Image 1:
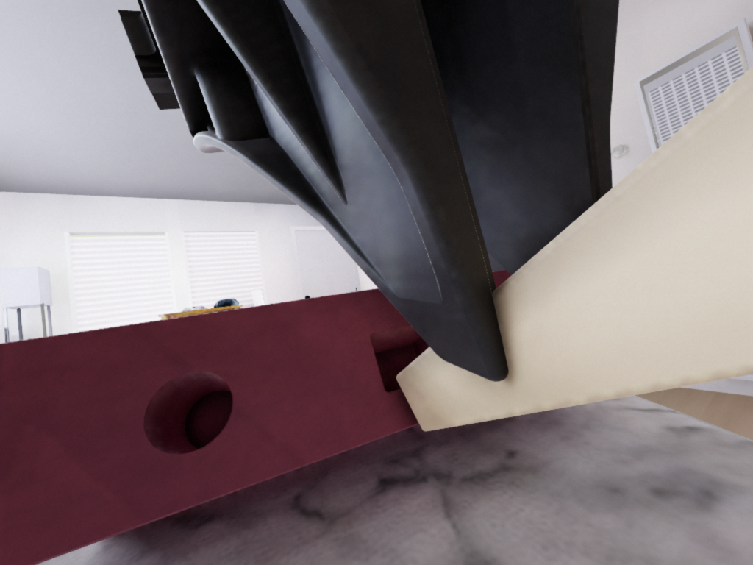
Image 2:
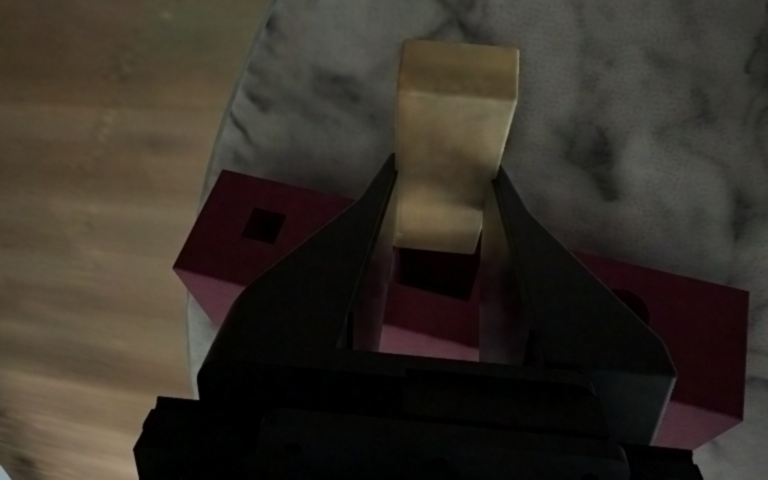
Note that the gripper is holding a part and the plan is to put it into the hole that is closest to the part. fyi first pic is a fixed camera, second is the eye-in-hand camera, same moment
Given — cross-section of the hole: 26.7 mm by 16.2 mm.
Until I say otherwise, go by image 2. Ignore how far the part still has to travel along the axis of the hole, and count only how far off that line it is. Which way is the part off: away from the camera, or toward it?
away
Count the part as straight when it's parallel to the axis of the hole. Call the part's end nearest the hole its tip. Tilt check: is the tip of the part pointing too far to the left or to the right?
left
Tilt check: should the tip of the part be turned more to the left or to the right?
right
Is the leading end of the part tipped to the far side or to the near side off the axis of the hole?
Far side
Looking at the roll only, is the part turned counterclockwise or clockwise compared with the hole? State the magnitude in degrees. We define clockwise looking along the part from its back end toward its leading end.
10° counterclockwise
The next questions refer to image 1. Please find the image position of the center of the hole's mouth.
(419, 351)
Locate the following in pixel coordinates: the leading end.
(446, 381)
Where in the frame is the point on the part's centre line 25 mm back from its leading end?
(501, 353)
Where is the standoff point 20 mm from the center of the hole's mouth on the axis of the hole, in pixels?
(454, 328)
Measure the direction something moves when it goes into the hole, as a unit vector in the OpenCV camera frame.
[-0.28, 0.47, 0.84]
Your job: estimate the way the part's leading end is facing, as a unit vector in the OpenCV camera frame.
[-0.21, 0.50, 0.84]
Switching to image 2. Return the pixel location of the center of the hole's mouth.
(432, 267)
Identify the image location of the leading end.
(435, 231)
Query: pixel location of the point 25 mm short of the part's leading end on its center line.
(441, 190)
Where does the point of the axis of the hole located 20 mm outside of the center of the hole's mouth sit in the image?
(433, 235)
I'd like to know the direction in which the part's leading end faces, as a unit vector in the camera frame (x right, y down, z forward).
[0.01, 0.43, 0.90]
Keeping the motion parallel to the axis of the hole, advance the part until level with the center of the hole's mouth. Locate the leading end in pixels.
(435, 239)
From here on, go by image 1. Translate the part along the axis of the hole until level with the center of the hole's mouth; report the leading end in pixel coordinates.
(437, 384)
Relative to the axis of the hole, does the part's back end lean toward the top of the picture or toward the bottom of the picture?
Up
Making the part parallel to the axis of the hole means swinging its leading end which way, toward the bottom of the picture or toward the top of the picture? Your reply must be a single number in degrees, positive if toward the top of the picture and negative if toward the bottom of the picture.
3
